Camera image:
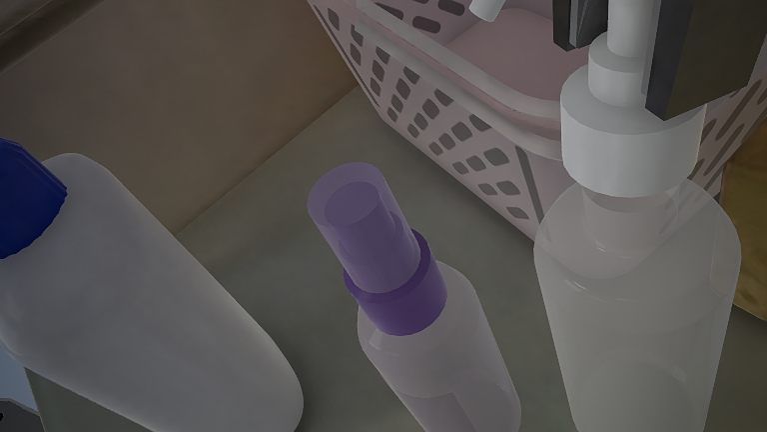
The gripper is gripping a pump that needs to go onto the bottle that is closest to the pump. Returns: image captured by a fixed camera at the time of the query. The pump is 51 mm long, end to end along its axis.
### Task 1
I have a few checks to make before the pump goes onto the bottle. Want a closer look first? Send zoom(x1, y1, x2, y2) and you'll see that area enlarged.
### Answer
zoom(347, 0, 767, 420)
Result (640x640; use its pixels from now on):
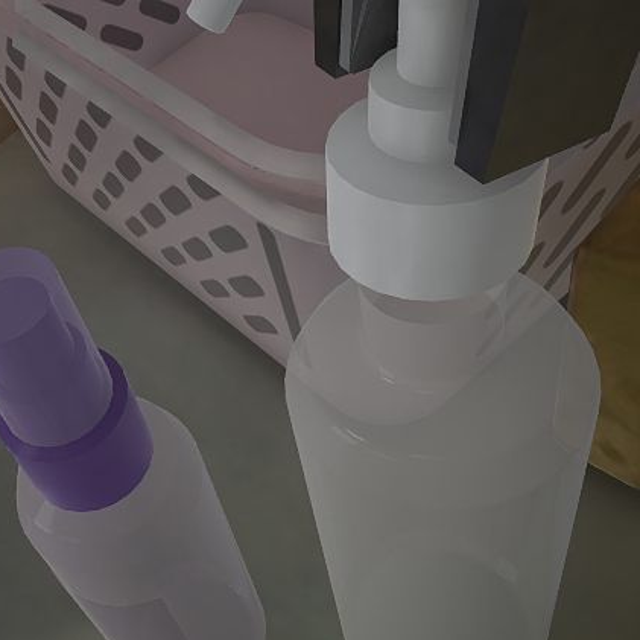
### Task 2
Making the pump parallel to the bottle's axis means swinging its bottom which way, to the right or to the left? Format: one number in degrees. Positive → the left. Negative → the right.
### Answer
-2
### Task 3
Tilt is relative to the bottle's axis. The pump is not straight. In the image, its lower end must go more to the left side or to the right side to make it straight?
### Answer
right
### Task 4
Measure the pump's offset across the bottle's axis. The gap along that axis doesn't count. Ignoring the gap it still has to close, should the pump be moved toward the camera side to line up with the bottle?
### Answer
Yes
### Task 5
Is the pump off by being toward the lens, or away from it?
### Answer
Away from the lens, 1 mm.
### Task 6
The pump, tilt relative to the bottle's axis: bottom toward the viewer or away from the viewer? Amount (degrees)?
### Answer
toward, 6°
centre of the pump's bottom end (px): (427, 235)
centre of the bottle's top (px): (432, 327)
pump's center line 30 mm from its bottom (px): (432, 30)
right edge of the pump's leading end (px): (534, 232)
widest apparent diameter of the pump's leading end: 206 px
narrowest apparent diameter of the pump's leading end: 129 px
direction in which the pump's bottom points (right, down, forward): [0.26, 0.67, 0.69]
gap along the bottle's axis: 19 mm
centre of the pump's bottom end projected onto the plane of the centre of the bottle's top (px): (429, 324)
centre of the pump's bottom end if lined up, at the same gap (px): (430, 239)
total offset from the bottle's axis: 1 mm
